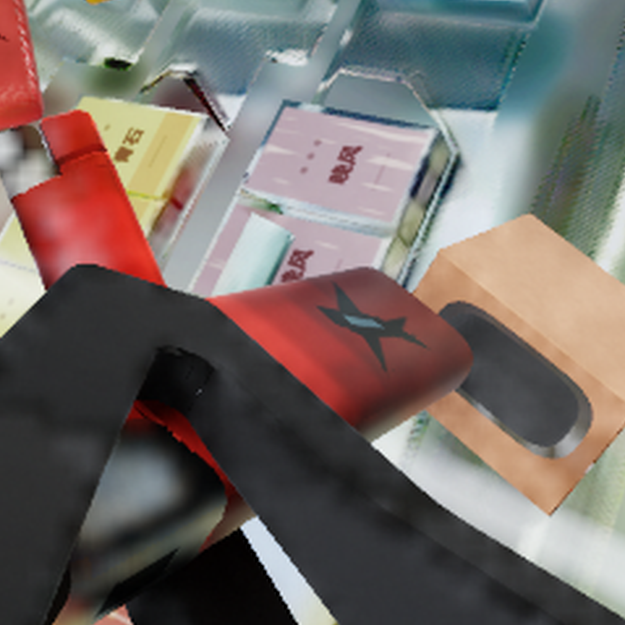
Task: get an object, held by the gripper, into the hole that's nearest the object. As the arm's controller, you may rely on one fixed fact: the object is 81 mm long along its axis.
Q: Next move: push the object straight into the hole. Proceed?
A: No. Swing the object's back end 5° left and 7° down in the image, pivoting on its leading end. Shift the object 10 mm right and 11 mm down in the image. Then slide it straight in.
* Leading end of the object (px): [408, 327]
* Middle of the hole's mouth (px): [504, 379]
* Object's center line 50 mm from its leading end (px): [213, 403]
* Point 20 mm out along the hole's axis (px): [451, 421]
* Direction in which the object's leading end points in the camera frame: [0.37, -0.09, 0.93]
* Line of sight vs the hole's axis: 29°
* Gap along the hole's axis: 15 mm
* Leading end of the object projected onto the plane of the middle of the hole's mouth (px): [451, 304]
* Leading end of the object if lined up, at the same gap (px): [466, 409]
